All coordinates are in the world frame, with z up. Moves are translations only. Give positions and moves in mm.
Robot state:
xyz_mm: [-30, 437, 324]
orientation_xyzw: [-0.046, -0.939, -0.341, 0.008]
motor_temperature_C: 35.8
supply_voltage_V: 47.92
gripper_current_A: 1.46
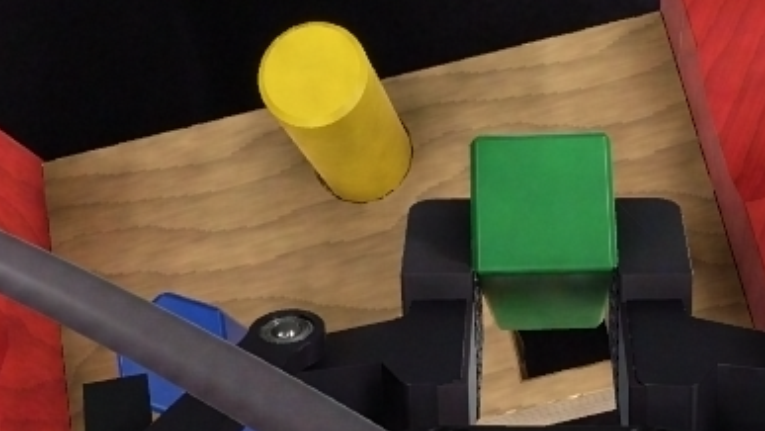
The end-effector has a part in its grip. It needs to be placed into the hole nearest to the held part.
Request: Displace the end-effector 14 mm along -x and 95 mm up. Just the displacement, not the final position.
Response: [-14, 0, 95]
